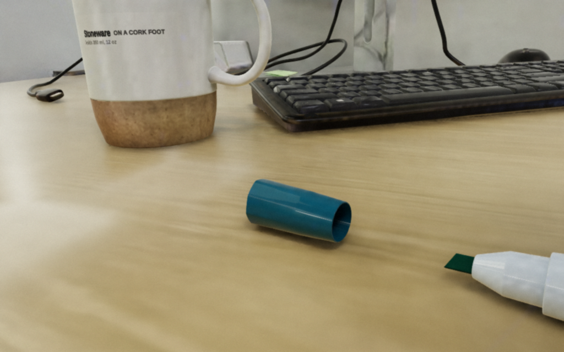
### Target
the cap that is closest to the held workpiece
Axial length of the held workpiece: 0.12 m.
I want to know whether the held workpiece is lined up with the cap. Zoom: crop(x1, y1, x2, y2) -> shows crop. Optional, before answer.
crop(274, 62, 564, 352)
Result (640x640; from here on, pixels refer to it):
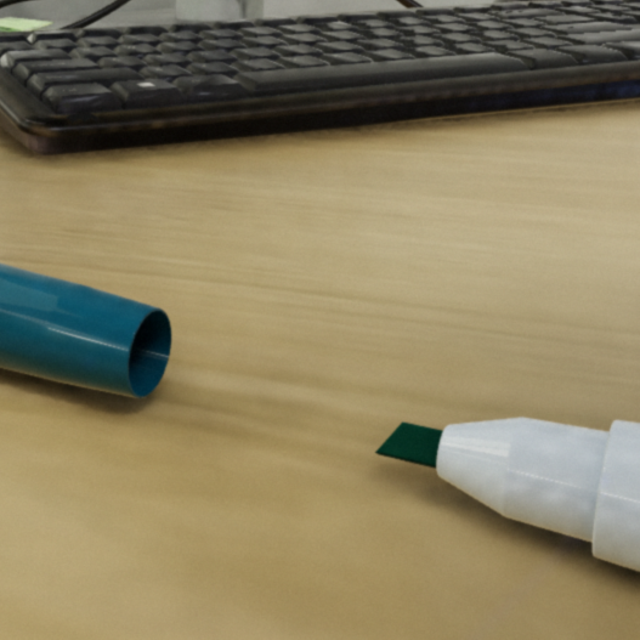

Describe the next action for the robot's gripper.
Tilt the held workpiece's back end 2.3° toward the bottom of the picture and 2.4° to the far side, pivoting on its leading end. Move the held workpiece 3.9 mm toward the top of the picture. Then guide it straight in.
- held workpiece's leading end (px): (379, 443)
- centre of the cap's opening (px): (150, 353)
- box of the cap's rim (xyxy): [128, 310, 170, 395]
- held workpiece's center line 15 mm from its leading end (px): (508, 473)
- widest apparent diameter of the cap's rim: 87 px
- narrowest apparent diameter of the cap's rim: 38 px
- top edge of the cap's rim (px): (160, 311)
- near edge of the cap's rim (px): (131, 347)
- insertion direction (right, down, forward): [-0.80, -0.16, 0.57]
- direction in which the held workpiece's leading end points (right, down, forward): [-0.79, -0.11, 0.60]
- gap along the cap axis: 33.8 mm
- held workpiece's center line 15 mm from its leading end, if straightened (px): (508, 478)
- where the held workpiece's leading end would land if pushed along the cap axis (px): (147, 379)
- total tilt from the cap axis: 3.3°
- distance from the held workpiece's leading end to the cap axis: 4.1 mm
